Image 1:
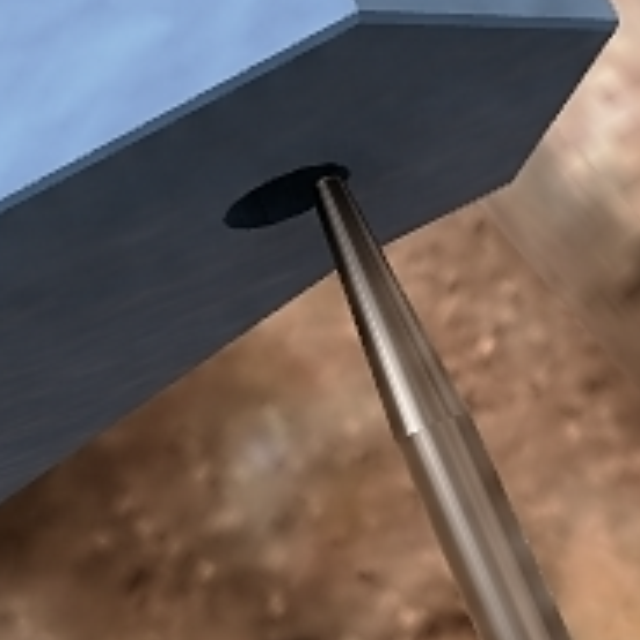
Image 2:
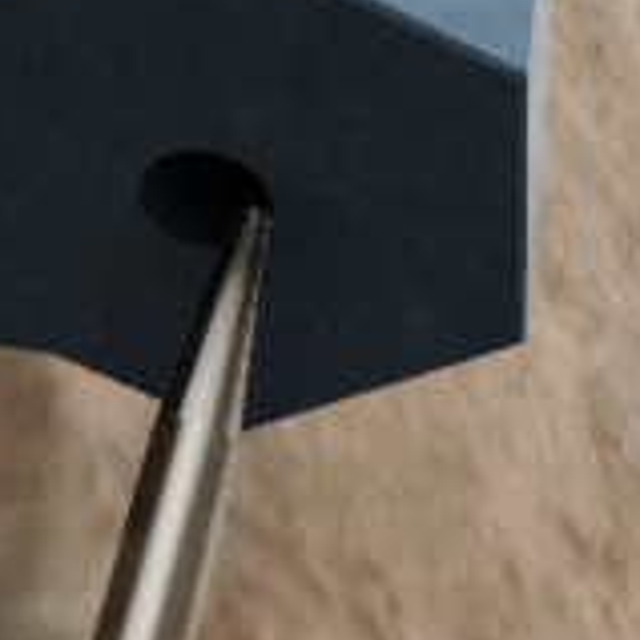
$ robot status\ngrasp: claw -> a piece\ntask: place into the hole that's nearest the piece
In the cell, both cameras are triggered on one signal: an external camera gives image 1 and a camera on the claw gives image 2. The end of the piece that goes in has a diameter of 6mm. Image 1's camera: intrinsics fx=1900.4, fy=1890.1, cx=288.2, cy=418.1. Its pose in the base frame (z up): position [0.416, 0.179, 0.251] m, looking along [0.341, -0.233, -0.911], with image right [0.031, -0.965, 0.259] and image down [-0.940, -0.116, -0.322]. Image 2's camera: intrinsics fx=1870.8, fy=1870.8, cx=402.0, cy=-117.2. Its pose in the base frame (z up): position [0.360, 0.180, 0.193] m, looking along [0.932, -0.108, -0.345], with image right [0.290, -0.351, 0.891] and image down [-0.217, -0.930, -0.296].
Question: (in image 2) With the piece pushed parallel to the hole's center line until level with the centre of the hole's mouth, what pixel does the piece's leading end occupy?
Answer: (253, 209)

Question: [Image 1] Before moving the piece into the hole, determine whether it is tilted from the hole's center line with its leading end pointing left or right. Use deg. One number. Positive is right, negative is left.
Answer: 0

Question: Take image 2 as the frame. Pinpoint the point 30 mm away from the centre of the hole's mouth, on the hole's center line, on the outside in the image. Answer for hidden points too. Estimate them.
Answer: (107, 547)

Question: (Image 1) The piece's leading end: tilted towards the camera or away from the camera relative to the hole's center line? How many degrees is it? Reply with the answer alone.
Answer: 1 degree towards

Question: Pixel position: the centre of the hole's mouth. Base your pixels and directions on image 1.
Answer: (286, 197)

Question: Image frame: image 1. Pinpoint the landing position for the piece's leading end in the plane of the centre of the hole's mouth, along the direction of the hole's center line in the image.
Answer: (321, 173)

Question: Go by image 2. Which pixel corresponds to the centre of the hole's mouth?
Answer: (205, 201)

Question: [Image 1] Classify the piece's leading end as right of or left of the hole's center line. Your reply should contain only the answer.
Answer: right

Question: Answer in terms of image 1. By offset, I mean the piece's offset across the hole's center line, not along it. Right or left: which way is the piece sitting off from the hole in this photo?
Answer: right

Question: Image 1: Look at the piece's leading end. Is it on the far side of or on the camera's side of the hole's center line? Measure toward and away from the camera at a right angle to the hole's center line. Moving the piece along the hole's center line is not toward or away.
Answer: camera's side

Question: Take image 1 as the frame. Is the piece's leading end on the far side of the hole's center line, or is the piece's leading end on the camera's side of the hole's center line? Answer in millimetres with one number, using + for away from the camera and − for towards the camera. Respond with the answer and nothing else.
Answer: -1.9

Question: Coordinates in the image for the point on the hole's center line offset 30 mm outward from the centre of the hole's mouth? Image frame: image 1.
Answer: (440, 558)

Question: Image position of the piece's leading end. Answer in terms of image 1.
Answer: (324, 180)

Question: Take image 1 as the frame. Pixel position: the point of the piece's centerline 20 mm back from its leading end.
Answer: (430, 420)

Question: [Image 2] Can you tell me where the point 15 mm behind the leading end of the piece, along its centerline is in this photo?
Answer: (211, 376)

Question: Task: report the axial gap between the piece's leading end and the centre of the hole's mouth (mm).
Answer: 0.6

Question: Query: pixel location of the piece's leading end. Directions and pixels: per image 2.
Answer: (251, 215)
